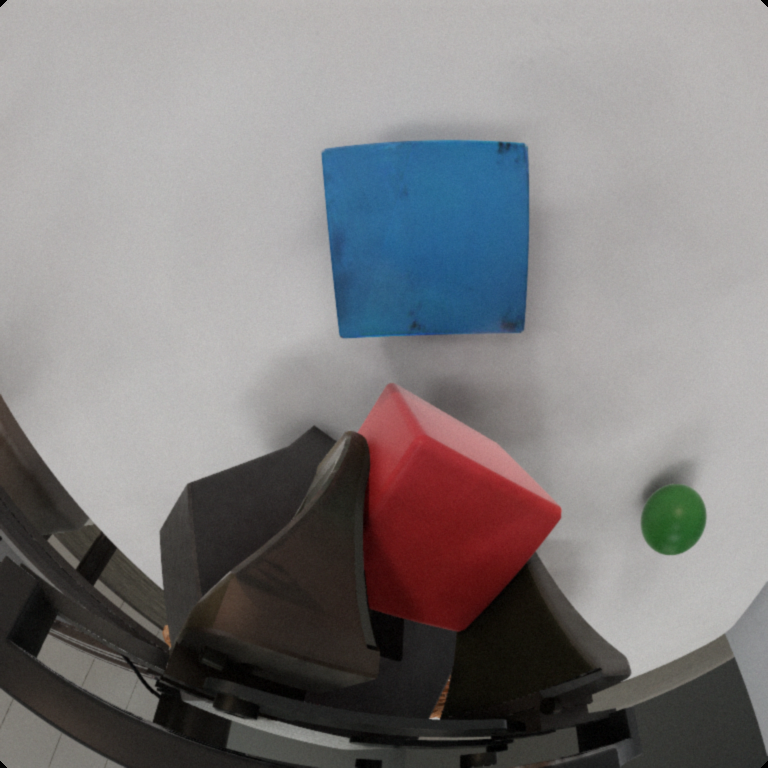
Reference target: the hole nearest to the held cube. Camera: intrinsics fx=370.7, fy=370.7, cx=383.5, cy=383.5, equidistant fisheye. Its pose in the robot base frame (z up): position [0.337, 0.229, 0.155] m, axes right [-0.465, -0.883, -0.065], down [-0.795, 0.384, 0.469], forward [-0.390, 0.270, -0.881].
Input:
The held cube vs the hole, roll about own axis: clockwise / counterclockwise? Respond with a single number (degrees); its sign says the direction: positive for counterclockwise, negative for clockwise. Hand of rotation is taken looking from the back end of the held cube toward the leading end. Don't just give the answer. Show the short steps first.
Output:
Across its leading end, its midline runs from [315, 535] to [442, 583]
Matched to the hole, that would run from [315, 535] to [442, 583]
So it's rolled about 0°
=> 0

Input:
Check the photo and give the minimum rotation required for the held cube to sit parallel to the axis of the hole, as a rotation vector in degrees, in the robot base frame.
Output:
[-16, -7, -8]

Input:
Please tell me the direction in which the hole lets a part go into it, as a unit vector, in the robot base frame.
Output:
[-0.38, 0.93, 0.00]

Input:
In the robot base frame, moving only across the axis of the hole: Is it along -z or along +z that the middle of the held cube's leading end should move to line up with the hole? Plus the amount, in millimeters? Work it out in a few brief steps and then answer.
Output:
Move down in the image ≈ -0.4 mm, along [-0.69, -0.28, 0.67]
Move farther from the camera ≈ 2.3 mm, along [-0.62, -0.25, -0.75]
z: -0.4 × 0.67 + 2.3 × -0.75 = -2.0 mm
=> -z, 2.0 mm

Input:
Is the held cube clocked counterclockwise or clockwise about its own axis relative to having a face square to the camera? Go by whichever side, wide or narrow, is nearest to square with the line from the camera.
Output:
Counterclockwise

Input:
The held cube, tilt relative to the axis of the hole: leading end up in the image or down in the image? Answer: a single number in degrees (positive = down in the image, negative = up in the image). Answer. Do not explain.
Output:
17

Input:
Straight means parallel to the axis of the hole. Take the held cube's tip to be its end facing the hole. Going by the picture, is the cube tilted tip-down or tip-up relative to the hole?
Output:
tip-down

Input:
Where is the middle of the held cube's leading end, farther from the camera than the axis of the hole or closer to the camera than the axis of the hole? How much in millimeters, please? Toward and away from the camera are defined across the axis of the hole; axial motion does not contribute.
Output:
Closer, 2.3 mm

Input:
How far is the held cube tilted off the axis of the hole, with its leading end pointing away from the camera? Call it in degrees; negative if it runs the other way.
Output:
-8

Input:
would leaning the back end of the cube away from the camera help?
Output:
no
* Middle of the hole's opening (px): [352, 579]
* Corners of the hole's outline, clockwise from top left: [307, 496], [406, 553], [402, 662], [272, 613]
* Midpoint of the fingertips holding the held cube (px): [421, 490]
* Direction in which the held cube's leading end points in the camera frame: [-0.53, 0.84, 0.15]
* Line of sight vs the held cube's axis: 59°
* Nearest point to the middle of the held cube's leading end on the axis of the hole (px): [386, 559]
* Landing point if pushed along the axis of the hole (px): [348, 583]
